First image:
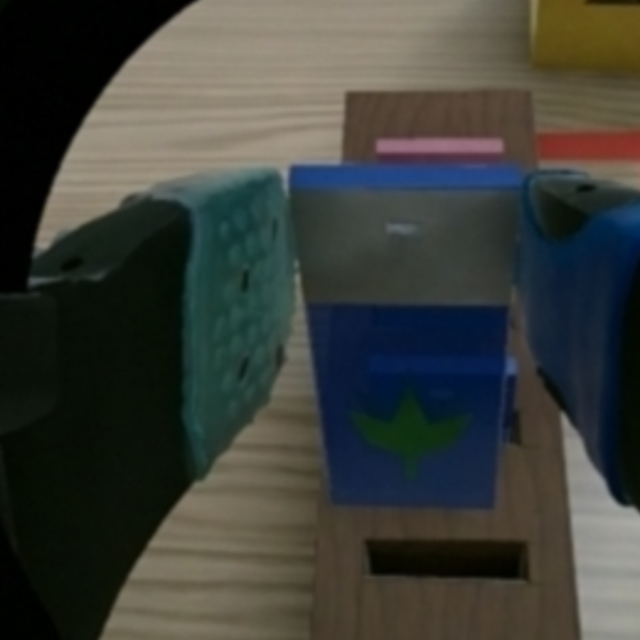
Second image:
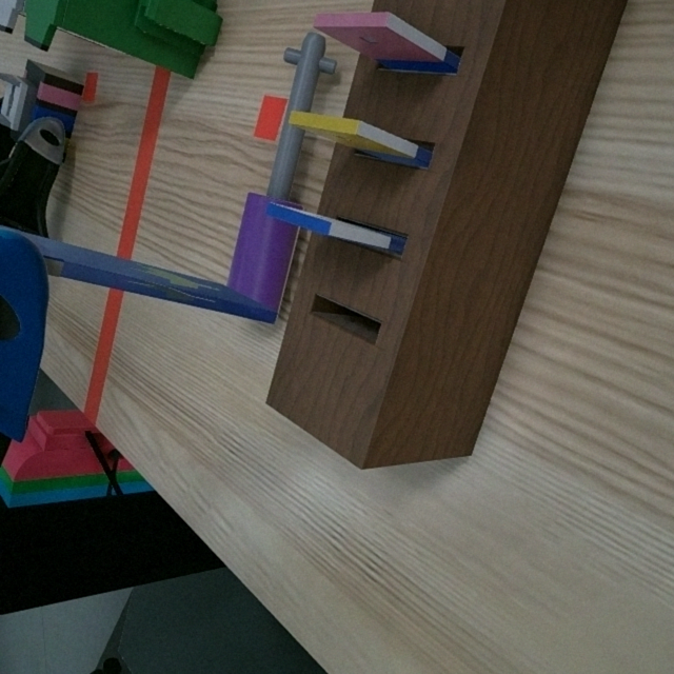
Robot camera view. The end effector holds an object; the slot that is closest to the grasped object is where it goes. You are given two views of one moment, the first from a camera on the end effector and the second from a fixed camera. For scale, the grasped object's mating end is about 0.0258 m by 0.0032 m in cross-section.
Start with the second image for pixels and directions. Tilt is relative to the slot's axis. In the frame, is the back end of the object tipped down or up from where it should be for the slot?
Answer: up

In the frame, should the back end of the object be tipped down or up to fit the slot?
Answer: down

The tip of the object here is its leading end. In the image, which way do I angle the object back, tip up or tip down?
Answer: Tip up

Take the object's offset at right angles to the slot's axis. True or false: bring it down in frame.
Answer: True

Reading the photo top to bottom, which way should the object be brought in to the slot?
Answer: Toward the bottom

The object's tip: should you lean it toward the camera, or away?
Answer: toward

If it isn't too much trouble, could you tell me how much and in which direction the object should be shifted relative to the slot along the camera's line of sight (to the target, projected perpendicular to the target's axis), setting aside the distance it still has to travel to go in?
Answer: 4.9 mm toward the camera

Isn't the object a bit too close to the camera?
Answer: No

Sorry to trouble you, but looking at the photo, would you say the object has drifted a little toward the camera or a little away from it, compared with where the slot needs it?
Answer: away
